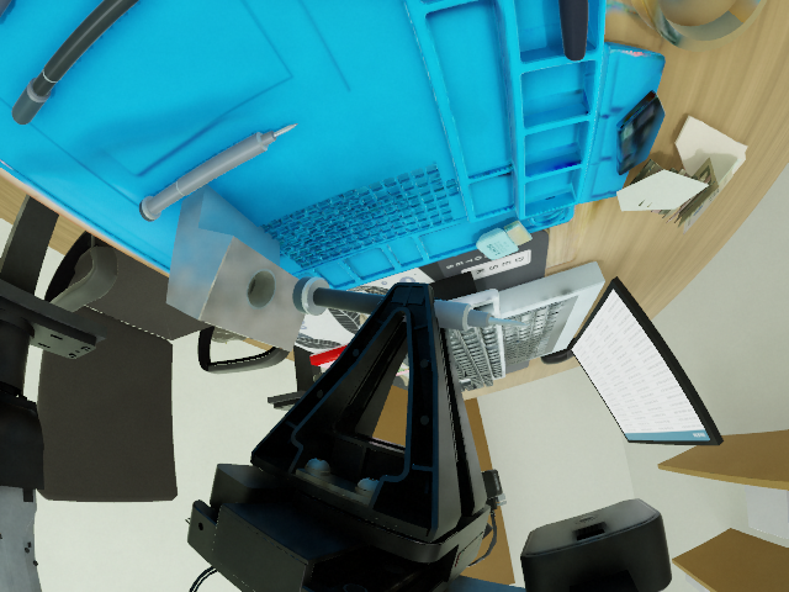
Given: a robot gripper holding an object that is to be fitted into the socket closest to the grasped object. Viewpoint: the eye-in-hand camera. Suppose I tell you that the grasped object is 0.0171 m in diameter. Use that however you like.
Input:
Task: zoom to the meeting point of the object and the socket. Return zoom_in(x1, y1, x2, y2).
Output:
zoom_in(190, 190, 410, 410)
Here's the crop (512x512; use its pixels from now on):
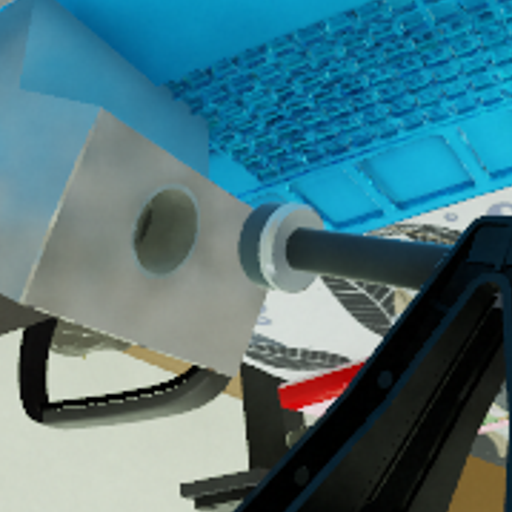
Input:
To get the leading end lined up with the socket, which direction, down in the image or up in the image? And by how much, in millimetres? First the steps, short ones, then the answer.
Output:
Leading end at (267, 244), socket at (166, 232)
Gap along the axis ≈ 24.2 mm
Pushed straight in, it lands at (181, 217)
Its miss has a component of 18.4 px up in the image
Scale that way ≈ 4.76 px/mm
Offset = 18.4 / 4.76 = 3.9 mm
Final answer: 3.9 mm down
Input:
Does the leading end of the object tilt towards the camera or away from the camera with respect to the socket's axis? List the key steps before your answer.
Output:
Leading end at (267, 244)
30 mm back along its center line: (387, 261)
If it were straight, that would be at (397, 283)
The difference has a component of 12.4 px towards the camera
At about 2.62 px/mm, that's 12.4 / 2.62 = 4.7 mm
Its rear end leans asin(4.7 / 30) = 9° that way, so its leading end points away from the camera
Final answer: away
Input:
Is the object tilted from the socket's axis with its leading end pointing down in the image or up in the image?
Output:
down
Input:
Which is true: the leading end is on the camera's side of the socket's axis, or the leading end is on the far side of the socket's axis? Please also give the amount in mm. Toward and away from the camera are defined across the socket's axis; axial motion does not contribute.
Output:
3.1 mm to the far side
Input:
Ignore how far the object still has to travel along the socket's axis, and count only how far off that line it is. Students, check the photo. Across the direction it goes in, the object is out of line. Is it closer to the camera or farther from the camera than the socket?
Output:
Farther
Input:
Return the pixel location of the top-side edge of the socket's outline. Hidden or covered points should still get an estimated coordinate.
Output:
(180, 189)
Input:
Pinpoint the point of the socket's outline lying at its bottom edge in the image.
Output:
(154, 274)
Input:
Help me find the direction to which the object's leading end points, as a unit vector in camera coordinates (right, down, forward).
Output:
[-0.85, -0.10, 0.51]
